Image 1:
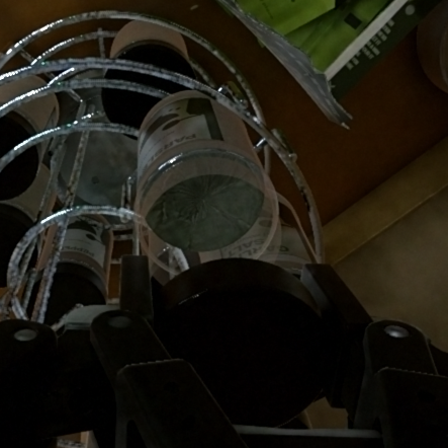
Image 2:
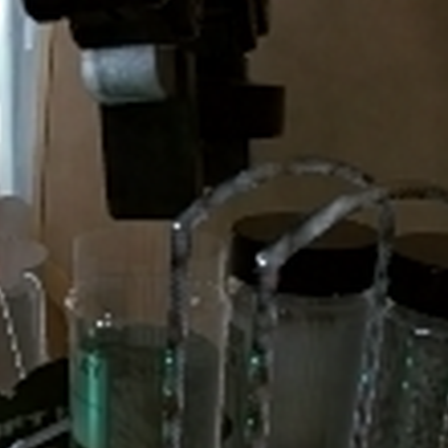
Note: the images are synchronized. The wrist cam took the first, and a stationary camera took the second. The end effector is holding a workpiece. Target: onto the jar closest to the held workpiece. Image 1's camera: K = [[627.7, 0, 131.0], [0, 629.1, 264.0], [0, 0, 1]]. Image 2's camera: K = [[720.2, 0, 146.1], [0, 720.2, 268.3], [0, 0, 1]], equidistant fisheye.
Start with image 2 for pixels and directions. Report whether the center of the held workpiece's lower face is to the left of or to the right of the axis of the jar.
Right

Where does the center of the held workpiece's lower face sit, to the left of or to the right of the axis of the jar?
Right

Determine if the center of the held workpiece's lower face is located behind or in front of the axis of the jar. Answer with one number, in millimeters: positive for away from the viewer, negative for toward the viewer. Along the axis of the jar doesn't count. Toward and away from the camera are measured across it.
-0.4

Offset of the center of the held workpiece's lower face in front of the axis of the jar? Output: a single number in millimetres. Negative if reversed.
+0.4
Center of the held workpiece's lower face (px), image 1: x=229, y=335
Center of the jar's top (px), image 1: x=206, y=219
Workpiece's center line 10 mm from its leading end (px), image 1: x=234, y=360
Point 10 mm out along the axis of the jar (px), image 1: x=209, y=234
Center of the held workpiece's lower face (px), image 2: x=196, y=128
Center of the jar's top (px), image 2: x=148, y=294
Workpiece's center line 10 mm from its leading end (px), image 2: x=198, y=89
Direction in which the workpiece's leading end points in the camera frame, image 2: [-0.03, 0.95, 0.30]
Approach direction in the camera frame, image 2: [-0.02, 0.95, 0.30]
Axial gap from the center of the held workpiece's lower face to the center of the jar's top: 44.6 mm
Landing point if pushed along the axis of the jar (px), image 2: x=190, y=295
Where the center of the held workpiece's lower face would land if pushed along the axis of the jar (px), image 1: x=213, y=251
